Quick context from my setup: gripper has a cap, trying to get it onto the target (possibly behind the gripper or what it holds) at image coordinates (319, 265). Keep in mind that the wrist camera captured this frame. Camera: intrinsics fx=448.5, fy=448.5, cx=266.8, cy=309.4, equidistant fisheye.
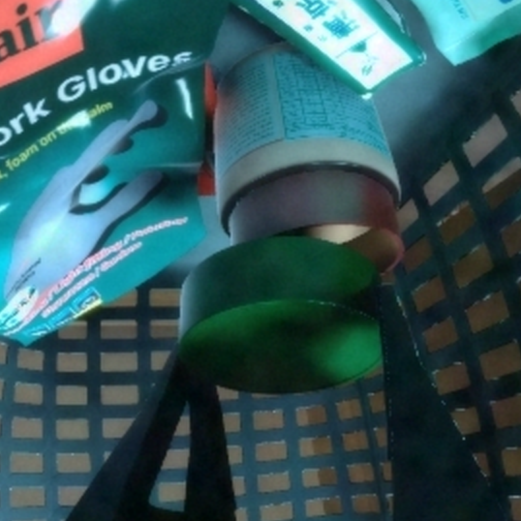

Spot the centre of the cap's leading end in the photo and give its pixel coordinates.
x=282, y=301
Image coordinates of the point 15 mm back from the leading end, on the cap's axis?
x=285, y=342
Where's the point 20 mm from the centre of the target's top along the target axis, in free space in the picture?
x=327, y=321
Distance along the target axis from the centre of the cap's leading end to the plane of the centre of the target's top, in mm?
12 mm
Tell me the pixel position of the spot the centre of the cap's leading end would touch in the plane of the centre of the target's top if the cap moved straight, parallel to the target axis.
x=279, y=270
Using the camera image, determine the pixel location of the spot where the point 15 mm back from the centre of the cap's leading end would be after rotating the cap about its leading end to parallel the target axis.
x=288, y=345
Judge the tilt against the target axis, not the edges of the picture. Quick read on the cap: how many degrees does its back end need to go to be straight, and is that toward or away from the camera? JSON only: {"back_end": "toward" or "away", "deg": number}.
{"back_end": "away", "deg": 13}
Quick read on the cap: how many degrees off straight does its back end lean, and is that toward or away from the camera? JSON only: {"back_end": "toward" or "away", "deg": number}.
{"back_end": "toward", "deg": 13}
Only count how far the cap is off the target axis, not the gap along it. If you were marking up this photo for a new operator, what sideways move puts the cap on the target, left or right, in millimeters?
Right, 14 mm
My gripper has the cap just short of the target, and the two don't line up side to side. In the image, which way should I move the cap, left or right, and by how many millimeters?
Right, 14 mm
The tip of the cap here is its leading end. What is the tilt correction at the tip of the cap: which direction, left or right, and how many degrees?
Left, 2°
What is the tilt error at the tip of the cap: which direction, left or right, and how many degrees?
Right, 2°
